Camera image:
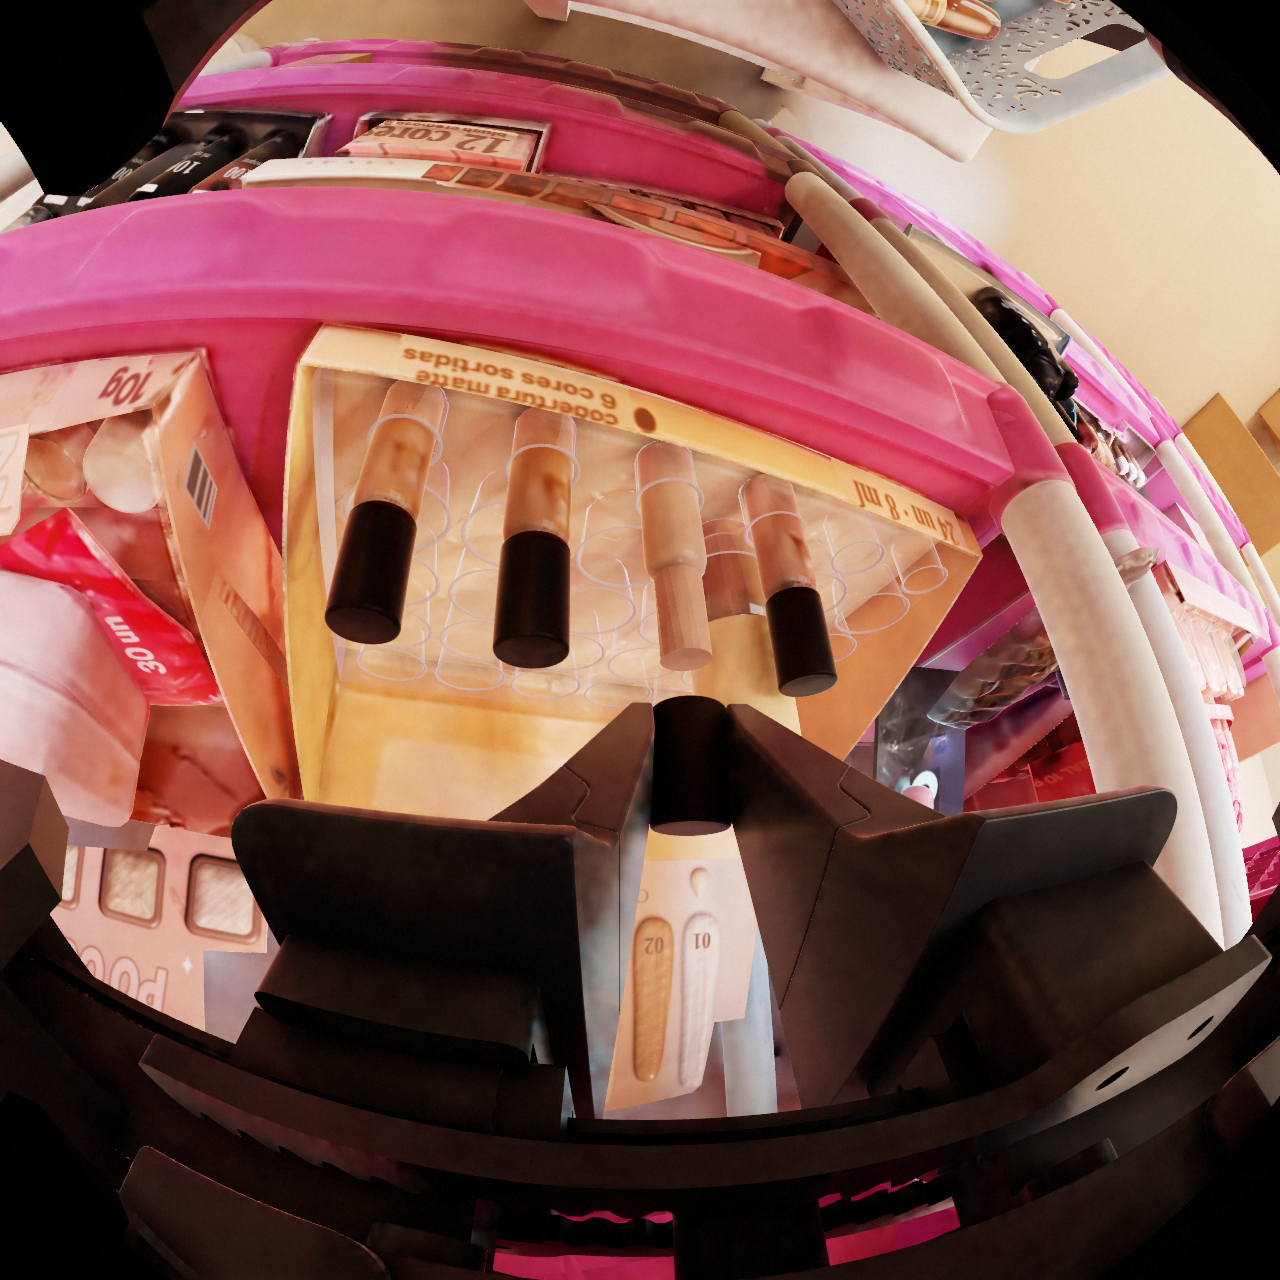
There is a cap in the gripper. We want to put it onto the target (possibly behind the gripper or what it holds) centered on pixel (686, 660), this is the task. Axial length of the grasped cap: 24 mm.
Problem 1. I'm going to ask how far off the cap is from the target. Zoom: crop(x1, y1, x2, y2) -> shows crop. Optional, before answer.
crop(520, 570, 810, 860)
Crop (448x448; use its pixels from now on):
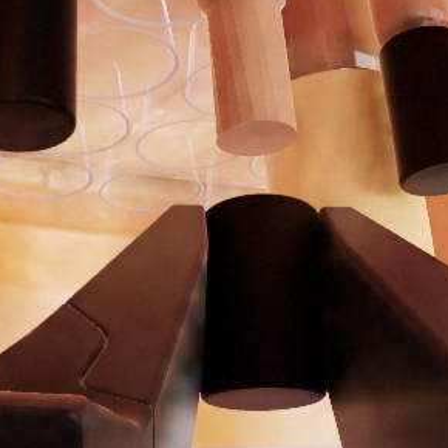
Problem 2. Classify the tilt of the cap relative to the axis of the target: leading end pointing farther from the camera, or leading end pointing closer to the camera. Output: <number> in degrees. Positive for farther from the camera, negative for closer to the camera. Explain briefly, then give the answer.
If it were straight, the cap would be seen about 69° from end-on
It's seen about 66° from end-on
Its rear end leans 69 - 66 = 3° closer to the camera, so its leading end points farther from the camera
Answer: 3
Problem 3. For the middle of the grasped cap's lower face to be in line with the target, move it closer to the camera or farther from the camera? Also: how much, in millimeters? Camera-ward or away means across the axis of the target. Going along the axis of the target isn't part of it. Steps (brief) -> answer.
Leading end at (260, 216), target at (256, 139)
Gap along the axis ≈ 12.2 mm
Pushed straight on, it lands at (251, 129)
Its miss has a component of 9.9 px closer to the camera
Scale that way ≈ 3.28 px/mm
Offset = 9.9 / 3.28 = 3.0 mm
Answer: 3.0 mm farther
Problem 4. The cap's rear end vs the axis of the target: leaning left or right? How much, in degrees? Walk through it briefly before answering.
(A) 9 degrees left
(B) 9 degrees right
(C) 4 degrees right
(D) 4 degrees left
Leading end at (260, 216)
20 mm back along its center line: (264, 370)
If it were straight, that would be at (275, 371)
The difference has a component of 11.0 px left
At about 8.48 px/mm, that's 11.0 / 8.48 = 1.3 mm
Its rear end leans asin(1.3 / 20) = 4° that way, so its leading end points right
Answer: D
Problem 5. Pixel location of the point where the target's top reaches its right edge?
(297, 134)
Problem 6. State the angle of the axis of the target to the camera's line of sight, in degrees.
64
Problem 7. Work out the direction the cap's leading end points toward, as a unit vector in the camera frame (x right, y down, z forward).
[0.01, -0.86, 0.51]
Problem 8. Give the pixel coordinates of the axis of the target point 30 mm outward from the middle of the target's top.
(278, 358)
